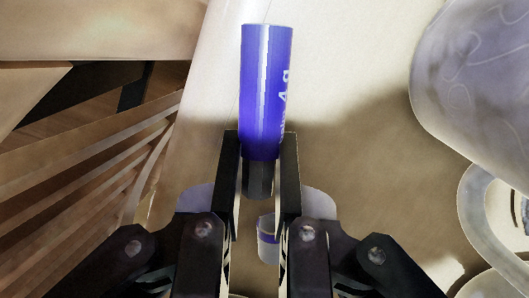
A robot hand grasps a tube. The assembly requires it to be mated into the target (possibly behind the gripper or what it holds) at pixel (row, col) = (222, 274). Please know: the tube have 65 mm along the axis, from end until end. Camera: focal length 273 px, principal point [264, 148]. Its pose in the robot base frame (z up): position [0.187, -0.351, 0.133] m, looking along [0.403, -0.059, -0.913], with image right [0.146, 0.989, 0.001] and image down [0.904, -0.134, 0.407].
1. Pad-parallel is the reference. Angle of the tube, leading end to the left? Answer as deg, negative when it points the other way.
2

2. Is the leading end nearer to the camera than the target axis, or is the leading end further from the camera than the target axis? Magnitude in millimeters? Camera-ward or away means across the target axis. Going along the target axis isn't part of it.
13.5 mm nearer

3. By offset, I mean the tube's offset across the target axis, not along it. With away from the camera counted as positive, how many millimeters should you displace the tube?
13.5 mm

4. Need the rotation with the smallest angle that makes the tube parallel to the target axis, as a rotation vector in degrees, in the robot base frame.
[0, 4, 5]

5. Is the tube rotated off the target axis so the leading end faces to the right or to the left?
left

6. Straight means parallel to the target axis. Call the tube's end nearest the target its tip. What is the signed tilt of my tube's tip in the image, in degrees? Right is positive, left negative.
-5°

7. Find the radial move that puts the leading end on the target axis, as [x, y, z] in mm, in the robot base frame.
[0.9, 7.3, -13.5]

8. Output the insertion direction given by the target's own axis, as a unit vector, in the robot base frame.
[0.99, -0.12, 0.00]

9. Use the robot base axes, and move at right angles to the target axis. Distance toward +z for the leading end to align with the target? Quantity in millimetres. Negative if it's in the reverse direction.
-13.5

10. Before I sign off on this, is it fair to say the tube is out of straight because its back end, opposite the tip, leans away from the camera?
Yes

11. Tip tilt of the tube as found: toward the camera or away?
As found, the tip is tilted 4° toward the camera.

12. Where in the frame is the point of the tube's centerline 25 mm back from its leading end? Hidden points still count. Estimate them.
[260, 136]

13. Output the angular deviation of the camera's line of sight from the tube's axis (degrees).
61

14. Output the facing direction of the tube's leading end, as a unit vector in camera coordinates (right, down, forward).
[-0.07, 0.94, 0.34]

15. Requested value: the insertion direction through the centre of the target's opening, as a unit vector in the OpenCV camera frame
[0.02, 0.91, 0.40]

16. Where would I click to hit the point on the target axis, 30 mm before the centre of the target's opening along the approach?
[273, 171]

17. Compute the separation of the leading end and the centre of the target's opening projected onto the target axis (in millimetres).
27.2

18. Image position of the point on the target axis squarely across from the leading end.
[273, 176]

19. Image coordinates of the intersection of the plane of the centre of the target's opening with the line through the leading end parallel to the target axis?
[259, 242]

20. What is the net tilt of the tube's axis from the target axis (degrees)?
6
